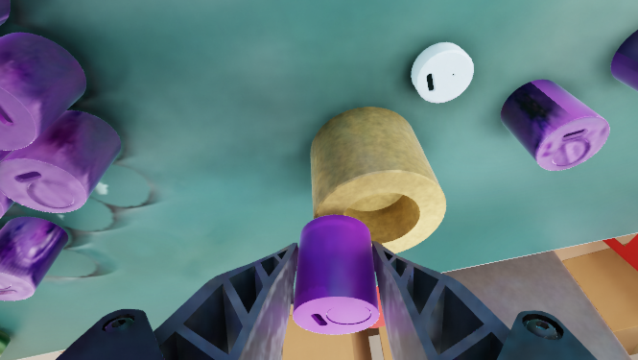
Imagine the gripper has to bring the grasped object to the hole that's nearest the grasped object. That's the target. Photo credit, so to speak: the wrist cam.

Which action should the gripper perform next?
Swing the grasped object's tail end 5 degrees to the right, pivoting on its leading end. Shift the grasped object 18 mm to the right and 2 mm nearer to the camera. Then guide it straight in.
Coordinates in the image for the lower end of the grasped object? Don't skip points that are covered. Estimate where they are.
(335,236)
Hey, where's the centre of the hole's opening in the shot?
(380,220)
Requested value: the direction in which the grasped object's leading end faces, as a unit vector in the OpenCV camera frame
[-0.02, -0.64, 0.77]
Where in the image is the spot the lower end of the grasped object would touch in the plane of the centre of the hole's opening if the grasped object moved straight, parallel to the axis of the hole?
(334,230)
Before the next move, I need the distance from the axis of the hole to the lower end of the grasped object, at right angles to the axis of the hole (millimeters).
18
